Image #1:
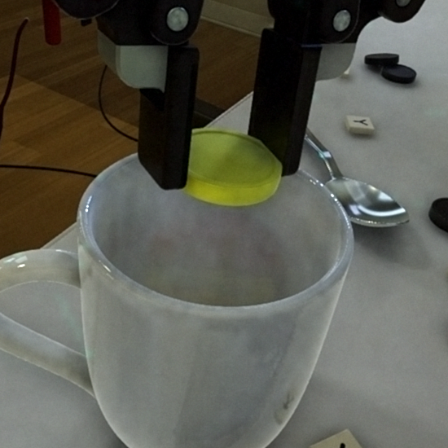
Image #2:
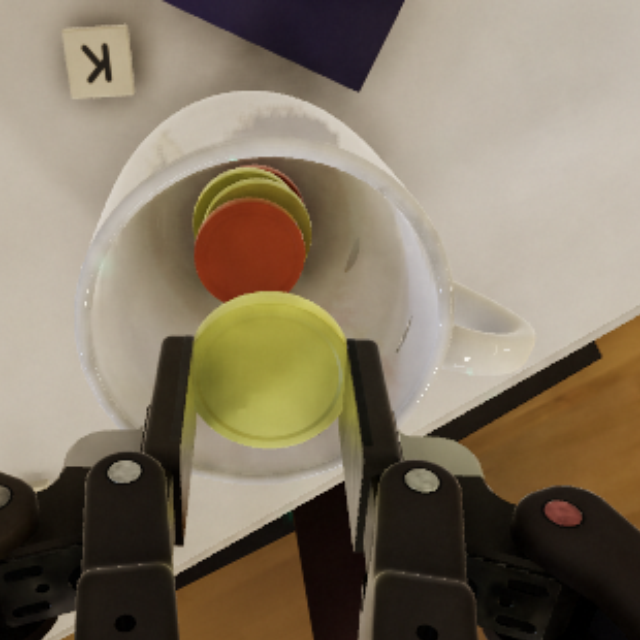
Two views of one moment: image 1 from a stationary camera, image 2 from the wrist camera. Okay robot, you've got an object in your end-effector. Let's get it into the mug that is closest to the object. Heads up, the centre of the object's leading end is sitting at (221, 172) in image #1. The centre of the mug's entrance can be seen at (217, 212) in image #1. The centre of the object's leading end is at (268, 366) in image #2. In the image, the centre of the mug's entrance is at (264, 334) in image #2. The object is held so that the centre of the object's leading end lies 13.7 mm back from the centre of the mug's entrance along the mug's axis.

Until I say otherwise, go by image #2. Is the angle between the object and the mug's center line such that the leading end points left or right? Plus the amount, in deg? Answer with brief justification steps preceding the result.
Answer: Leading end at (268, 366)
10 mm back along its center line: (268, 390)
If it were straight, that would be at (272, 390)
The difference has a component of 3.4 px left
At about 5.26 px/mm, that's 3.4 / 5.26 = 0.6 mm
Its back end leans asin(0.6 / 10) = 3° that way, so its leading end points right
Answer: 3° right

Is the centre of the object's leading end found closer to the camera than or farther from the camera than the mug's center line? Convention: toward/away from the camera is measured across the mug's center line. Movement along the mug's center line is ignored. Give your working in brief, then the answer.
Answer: Image #2: leading end at (268, 366), mug at (264, 334)
Image #1: leading end at (221, 172), mug at (217, 212)
Let g be the gap along the axis, d the offset away from image #2's camera, and s the offset to the right in image #2
s ≈ -0.1 mm
In image #2 it looks 6.5 mm out along the axis: 0.43 g + 0.9 d = 6.5
In image #1 it looks 11.3 mm out along the axis: 0.8 g + 0.47 d - 0.37 s = 11.3
Solving: g = 13.7 mm, d = 0.7 mm
Answer: farther
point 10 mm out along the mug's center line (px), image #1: (221, 184)
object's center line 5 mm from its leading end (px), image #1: (224, 157)
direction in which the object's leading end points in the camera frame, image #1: [-0.15, 0.79, 0.59]
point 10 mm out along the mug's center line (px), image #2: (267, 354)
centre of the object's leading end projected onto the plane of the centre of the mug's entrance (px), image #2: (264, 337)
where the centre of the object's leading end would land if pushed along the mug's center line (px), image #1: (216, 210)

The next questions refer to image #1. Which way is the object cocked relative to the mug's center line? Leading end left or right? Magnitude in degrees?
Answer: 3° left

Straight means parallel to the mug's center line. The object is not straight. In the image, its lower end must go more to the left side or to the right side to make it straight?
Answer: right

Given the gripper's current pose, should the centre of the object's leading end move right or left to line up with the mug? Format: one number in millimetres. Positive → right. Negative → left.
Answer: 0.3
